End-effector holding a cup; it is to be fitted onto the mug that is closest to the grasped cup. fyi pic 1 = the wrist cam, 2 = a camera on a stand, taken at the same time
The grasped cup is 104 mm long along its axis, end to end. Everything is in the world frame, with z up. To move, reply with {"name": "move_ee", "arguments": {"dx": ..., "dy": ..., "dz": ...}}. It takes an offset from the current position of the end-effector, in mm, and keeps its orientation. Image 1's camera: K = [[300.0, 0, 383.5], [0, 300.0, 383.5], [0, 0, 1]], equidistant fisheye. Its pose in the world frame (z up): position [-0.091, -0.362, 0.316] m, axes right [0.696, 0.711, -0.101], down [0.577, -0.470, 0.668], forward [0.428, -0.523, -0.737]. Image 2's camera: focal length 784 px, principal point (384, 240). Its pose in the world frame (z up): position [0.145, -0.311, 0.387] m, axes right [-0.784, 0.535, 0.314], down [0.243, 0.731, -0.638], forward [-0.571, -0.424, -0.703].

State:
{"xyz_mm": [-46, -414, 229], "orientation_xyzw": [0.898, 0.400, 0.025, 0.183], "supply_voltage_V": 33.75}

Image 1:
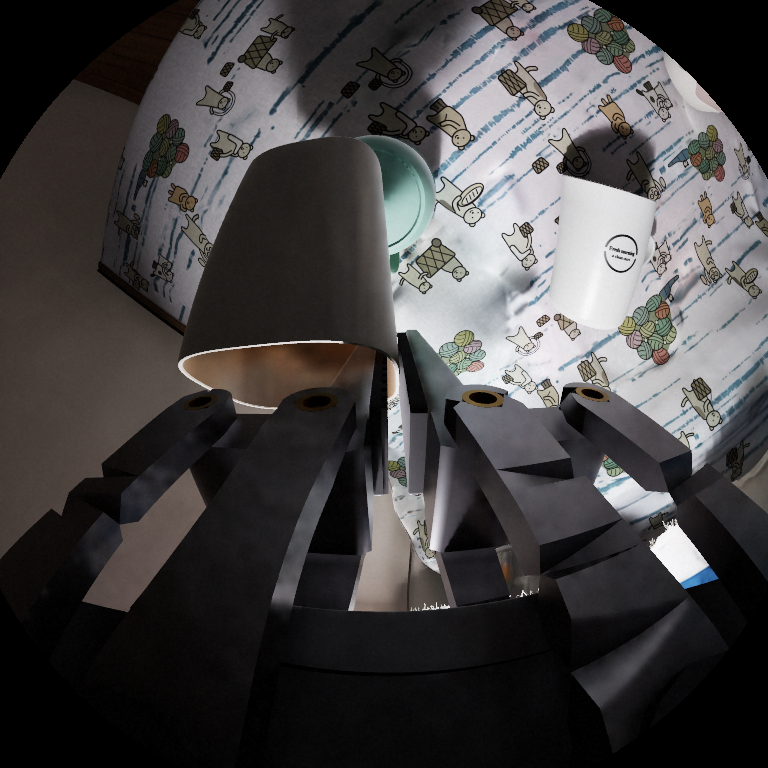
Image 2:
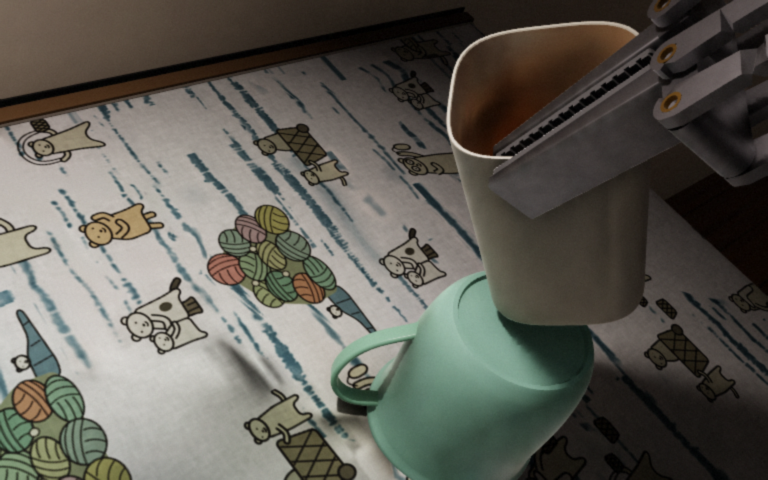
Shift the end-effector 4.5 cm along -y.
{"name": "move_ee", "arguments": {"dx": 0, "dy": -45, "dz": 0}}

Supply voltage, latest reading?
33.75 V
